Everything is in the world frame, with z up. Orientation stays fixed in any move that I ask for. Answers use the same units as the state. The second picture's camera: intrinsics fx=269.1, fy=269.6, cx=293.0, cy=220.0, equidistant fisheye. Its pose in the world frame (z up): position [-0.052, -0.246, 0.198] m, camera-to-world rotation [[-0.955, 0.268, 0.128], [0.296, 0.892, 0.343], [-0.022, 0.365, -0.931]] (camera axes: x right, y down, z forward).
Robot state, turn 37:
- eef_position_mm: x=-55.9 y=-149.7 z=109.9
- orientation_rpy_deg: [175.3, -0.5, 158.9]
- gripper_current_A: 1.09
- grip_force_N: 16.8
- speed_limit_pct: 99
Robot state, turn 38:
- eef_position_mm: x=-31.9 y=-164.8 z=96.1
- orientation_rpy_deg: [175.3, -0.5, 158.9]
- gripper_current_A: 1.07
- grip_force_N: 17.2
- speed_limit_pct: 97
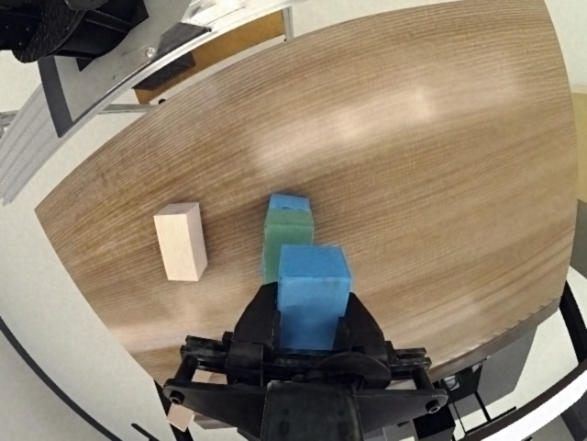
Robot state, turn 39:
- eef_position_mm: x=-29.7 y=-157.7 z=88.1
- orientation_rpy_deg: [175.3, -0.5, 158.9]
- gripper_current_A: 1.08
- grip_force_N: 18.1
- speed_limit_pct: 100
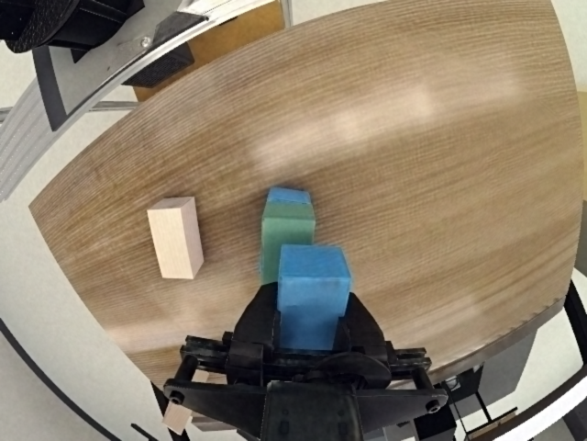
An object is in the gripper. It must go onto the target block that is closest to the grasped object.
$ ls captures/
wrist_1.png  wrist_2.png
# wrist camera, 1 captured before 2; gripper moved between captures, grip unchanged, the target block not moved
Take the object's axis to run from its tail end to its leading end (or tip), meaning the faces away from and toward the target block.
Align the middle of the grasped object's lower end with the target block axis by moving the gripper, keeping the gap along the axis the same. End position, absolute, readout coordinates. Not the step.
x=-19.6 y=-166.2 z=88.1
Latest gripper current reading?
1.08 A
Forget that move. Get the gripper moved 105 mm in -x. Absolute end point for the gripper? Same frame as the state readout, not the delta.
x=-134.7 y=-157.7 z=88.1
